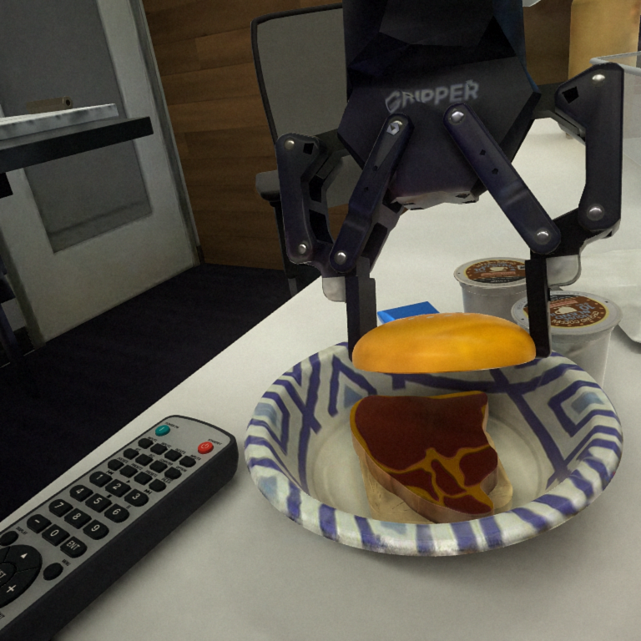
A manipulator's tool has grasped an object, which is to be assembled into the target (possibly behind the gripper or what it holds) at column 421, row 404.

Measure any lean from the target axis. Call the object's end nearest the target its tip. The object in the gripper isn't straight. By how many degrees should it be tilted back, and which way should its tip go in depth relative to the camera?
24°, tip away from the camera
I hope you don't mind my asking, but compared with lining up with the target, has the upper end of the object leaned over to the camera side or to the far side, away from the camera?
Far side
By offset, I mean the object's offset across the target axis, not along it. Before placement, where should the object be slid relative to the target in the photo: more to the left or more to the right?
It should be slid more to the left.
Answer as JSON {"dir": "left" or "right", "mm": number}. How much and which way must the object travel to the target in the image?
{"dir": "left", "mm": 9.3}
